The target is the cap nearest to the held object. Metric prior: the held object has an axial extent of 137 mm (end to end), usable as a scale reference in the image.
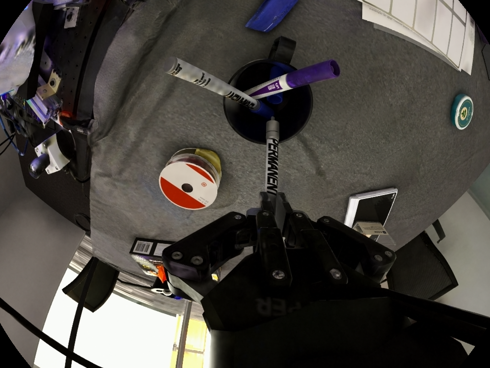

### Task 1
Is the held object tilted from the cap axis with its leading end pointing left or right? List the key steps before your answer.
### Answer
Leading end at (272, 116)
50 mm back along its center line: (272, 163)
If it were straight, that would be at (267, 162)
The difference has a component of 4.7 px right
At about 1.08 px/mm, that's 4.7 / 1.08 = 4.4 mm
Its rear end leans asin(4.4 / 50) = 5° that way, so its leading end points left
=> left
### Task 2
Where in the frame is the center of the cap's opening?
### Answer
(274, 99)
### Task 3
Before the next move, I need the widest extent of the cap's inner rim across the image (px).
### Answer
13 px
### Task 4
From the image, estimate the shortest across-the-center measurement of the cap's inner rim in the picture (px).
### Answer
8 px
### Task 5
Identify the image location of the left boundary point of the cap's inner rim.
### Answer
(267, 98)
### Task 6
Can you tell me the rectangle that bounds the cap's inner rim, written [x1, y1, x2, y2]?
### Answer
[267, 95, 281, 103]
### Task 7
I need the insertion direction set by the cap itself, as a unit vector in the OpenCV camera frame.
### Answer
[0.15, -0.97, 0.19]
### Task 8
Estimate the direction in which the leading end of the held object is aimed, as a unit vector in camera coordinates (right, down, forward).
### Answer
[0.06, -0.98, 0.17]
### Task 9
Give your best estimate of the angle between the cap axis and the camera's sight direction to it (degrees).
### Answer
53°
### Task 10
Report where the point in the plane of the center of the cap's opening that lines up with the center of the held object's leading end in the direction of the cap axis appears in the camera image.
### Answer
(274, 99)
